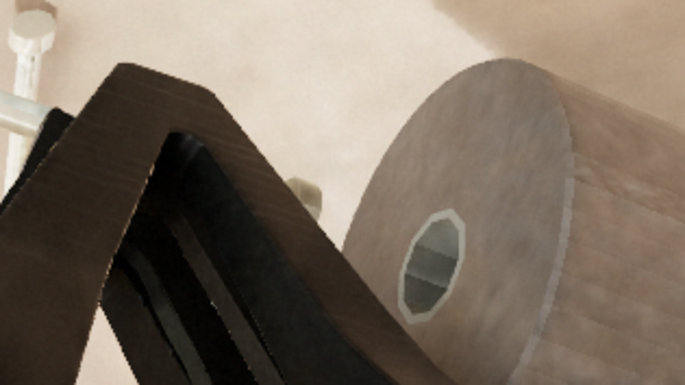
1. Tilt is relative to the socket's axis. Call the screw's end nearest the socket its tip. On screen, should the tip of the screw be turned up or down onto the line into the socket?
down
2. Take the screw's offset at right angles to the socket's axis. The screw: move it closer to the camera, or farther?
Closer
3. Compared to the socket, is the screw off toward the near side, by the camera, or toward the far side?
Toward the far side, 5.7 mm.
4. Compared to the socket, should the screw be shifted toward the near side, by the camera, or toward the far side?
Toward the near side, 5.7 mm.
